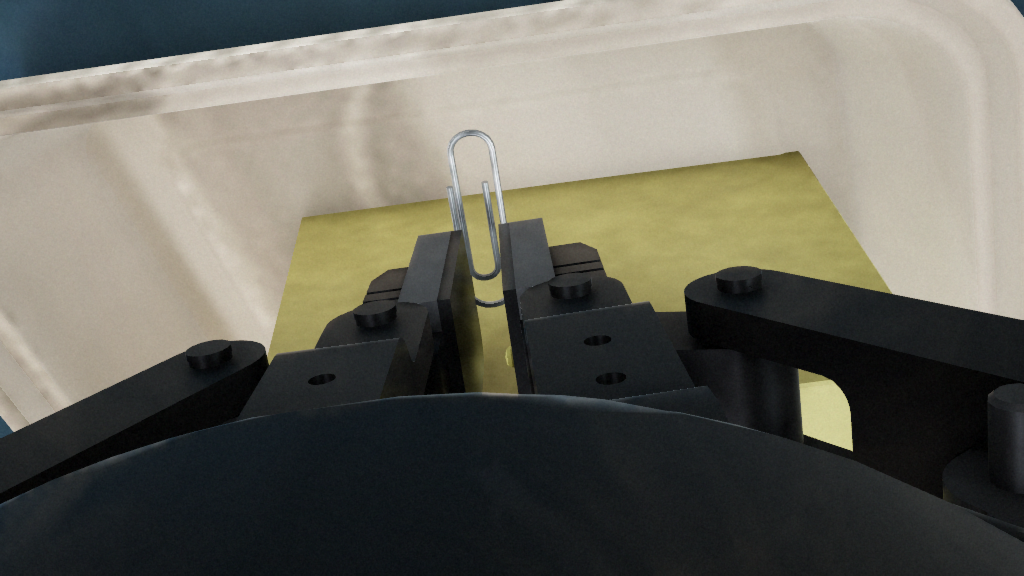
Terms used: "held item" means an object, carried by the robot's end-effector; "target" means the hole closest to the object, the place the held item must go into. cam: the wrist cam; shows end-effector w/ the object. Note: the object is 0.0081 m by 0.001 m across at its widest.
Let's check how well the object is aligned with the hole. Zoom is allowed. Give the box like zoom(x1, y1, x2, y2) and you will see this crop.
zoom(360, 130, 680, 450)
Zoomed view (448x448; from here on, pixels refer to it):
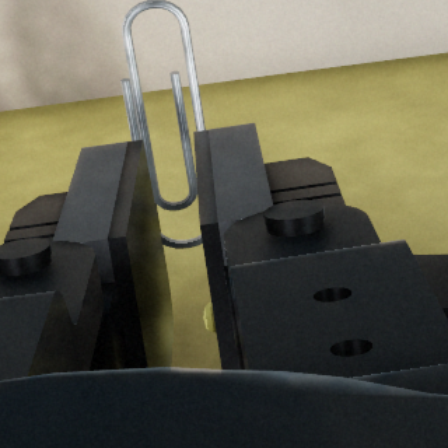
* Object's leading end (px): (187, 247)
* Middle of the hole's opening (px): (260, 310)
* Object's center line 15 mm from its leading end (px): (168, 129)
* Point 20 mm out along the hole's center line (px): (240, 160)
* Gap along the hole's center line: 11.5 mm
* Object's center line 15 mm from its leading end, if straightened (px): (169, 128)
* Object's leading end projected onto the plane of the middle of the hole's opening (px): (201, 332)
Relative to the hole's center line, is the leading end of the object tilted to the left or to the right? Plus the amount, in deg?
0°
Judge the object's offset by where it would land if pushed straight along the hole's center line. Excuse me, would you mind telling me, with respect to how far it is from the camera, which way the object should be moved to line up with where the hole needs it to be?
Farther from the camera
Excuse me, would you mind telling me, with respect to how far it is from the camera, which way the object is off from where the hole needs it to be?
Too near the camera
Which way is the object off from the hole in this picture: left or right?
left
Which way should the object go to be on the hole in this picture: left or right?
right
